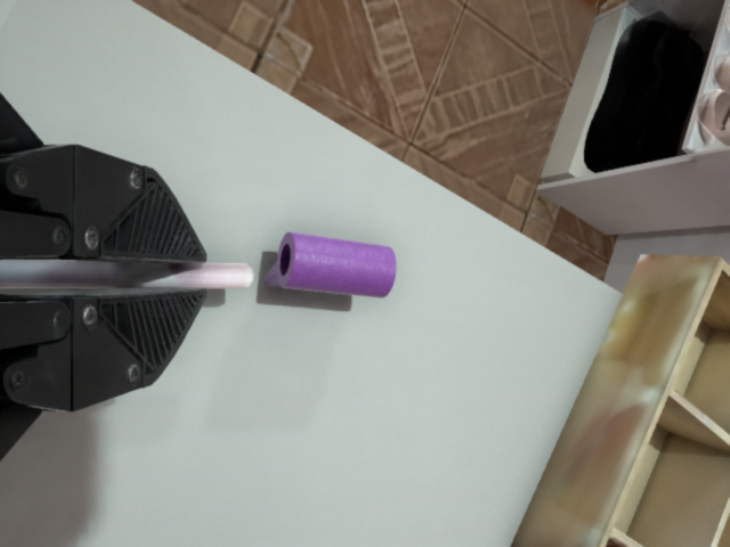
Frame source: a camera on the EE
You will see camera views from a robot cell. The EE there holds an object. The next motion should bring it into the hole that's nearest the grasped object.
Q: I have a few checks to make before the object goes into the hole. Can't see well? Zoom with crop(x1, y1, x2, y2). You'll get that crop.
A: crop(190, 200, 340, 350)
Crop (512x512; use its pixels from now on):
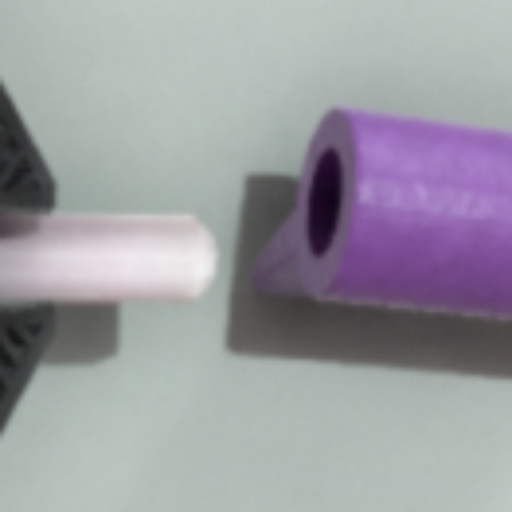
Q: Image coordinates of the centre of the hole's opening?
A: [324, 202]
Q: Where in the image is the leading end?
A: [210, 259]
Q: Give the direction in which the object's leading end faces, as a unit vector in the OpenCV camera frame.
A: [0.90, 0.01, 0.43]
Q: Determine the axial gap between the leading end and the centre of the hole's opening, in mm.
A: 12.9
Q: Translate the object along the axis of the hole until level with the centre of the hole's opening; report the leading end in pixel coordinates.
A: [329, 272]
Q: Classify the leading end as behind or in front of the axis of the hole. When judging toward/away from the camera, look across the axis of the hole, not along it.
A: in front
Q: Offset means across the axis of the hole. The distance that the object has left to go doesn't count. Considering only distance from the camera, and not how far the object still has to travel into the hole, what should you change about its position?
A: Move it farther from the camera
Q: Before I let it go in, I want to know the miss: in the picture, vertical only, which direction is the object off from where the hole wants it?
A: Down
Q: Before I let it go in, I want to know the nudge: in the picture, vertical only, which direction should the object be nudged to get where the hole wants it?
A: Up
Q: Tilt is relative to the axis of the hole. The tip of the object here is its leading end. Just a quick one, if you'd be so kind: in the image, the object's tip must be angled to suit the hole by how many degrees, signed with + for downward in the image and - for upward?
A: +6°
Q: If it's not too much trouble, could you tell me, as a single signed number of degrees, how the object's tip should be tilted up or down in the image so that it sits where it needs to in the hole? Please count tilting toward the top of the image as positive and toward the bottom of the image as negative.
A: -6°
